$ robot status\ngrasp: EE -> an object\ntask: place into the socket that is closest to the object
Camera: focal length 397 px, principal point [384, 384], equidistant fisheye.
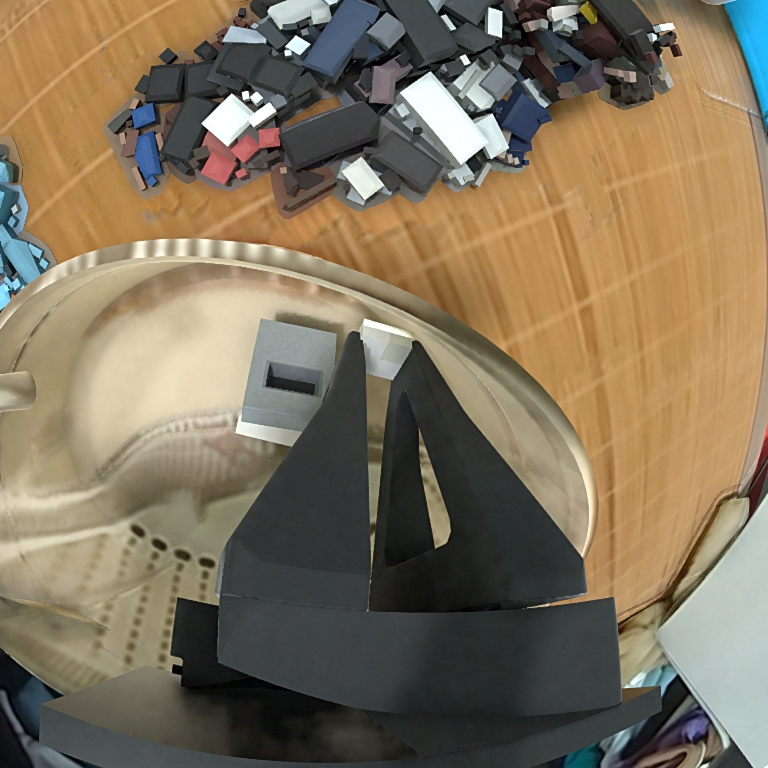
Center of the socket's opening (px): [293, 378]
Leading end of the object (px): [372, 366]
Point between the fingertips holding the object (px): [378, 349]
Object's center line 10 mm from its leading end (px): [383, 345]
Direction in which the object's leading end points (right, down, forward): [-0.34, 0.57, 0.75]
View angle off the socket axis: 32°
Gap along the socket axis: 26.2 mm
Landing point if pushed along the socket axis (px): [348, 405]
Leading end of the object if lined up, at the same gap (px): [307, 334]
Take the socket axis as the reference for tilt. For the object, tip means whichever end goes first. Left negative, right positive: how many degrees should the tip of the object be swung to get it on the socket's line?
-2°
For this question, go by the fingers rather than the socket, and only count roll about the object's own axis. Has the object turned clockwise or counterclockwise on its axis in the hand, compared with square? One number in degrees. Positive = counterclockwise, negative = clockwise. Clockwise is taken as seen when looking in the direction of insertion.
-1
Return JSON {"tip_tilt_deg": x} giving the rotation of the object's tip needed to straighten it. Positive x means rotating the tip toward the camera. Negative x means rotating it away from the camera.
{"tip_tilt_deg": -5}
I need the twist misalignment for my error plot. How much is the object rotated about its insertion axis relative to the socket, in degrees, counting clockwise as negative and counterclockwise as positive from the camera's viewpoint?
-4°
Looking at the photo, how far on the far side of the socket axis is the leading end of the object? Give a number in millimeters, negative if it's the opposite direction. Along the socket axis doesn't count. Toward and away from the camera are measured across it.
-0.8
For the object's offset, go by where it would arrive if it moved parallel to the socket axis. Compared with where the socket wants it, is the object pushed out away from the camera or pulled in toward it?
Pulled in
